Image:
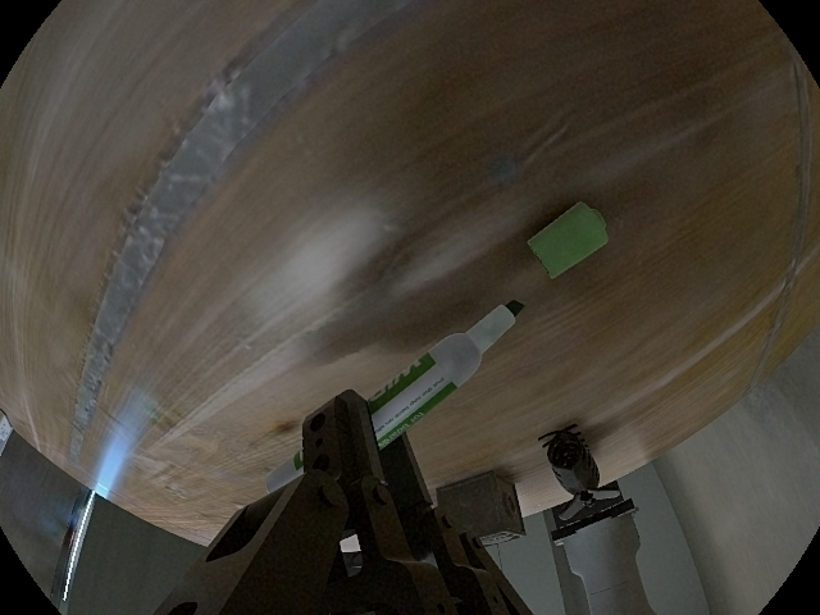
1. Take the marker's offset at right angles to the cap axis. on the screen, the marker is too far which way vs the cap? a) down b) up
a

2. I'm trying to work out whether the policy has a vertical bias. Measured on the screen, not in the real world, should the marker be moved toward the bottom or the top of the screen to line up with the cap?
Top

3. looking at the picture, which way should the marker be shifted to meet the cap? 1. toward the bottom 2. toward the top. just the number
2

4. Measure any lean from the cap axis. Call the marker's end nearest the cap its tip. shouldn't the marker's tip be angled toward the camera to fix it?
yes

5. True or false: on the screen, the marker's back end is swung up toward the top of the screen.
False
